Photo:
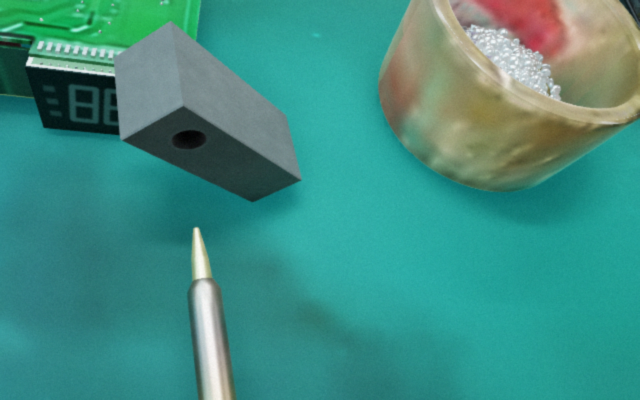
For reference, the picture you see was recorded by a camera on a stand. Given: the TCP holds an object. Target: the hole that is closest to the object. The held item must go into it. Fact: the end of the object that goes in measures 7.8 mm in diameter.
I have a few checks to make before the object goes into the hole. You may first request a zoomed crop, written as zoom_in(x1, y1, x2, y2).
zoom_in(20, 40, 310, 330)
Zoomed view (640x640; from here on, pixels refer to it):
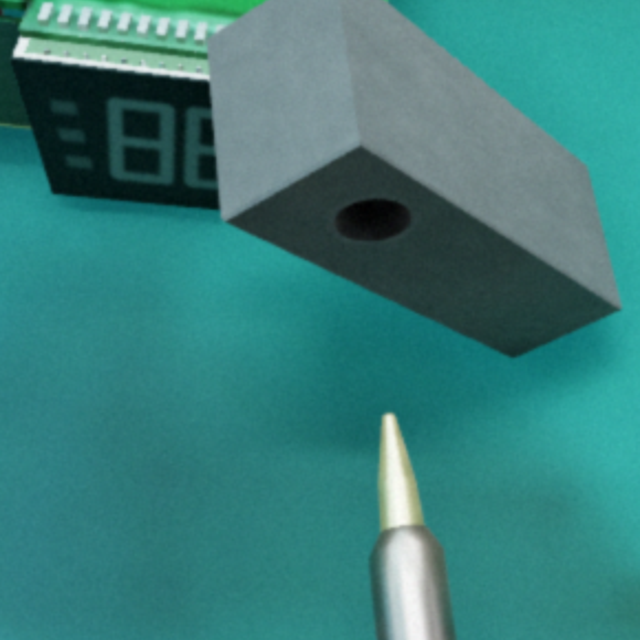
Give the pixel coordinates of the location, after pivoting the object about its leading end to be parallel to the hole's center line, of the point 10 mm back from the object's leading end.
(400, 499)
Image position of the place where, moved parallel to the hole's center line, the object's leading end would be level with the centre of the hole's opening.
(359, 212)
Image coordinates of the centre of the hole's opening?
(373, 220)
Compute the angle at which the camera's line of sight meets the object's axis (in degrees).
65.6
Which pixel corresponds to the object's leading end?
(388, 413)
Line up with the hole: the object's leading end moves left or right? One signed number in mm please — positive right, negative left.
1.5
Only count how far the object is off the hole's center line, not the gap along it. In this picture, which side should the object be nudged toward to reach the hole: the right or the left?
It should be nudged toward the right.
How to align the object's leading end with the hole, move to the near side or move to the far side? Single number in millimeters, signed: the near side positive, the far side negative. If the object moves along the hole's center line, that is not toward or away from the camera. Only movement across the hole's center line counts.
-2.2
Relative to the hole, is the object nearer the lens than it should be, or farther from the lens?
Nearer
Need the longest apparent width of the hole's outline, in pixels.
78
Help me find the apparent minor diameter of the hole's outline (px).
41
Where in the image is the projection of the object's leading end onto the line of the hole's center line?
(402, 419)
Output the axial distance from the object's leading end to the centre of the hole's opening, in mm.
26.4
